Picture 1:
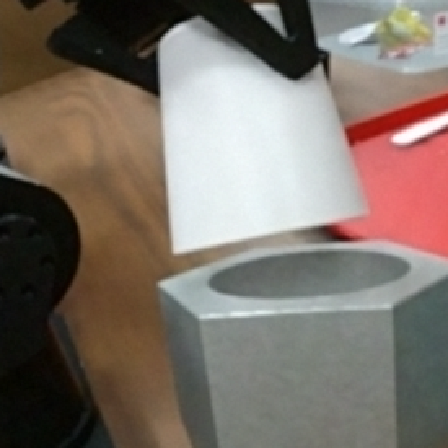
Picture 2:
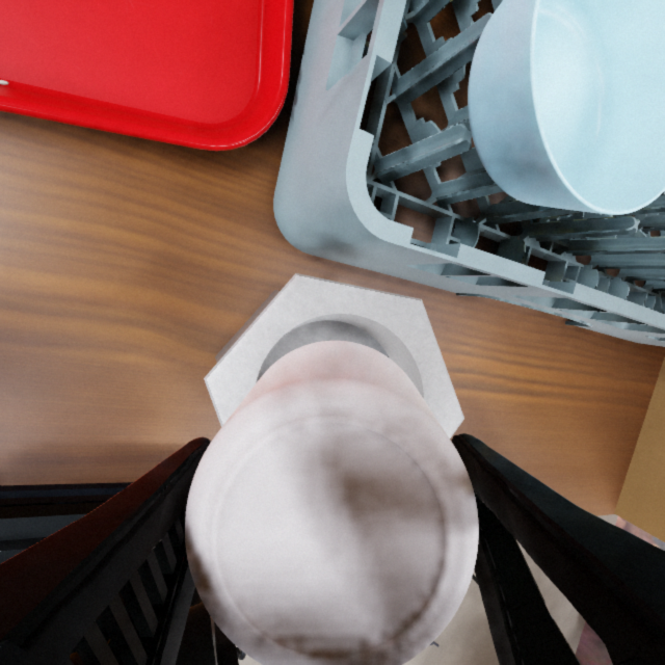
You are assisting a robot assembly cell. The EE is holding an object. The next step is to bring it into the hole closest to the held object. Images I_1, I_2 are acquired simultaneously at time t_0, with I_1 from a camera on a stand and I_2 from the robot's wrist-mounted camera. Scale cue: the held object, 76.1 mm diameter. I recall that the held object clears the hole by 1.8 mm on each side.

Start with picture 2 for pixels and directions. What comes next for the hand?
Swing the object's back end 11 degrees to the right, pivoting on its leading end. Shift the object 6.3 mm to the right and 11.3 mm toward the top of the picture. Then push it straight in.

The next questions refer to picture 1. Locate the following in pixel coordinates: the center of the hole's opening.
[308, 270]

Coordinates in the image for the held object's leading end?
[271, 234]

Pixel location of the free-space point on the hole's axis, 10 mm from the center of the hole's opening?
[306, 245]

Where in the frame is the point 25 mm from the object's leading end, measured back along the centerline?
[259, 171]

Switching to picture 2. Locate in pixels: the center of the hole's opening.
[342, 399]

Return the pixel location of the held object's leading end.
[334, 432]

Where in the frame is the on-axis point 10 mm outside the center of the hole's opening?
[346, 402]

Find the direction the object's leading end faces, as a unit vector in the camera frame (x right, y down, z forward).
[0.01, 0.05, 1.00]

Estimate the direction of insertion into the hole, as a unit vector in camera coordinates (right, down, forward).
[-0.17, 0.05, 0.98]

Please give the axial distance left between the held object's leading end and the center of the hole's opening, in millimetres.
16.0

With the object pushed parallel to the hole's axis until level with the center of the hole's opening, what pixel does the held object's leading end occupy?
[328, 425]

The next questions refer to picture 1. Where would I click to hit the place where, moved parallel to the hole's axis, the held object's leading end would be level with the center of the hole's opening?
[275, 274]

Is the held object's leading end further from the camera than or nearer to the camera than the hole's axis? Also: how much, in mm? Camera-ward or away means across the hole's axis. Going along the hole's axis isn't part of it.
0.7 mm nearer
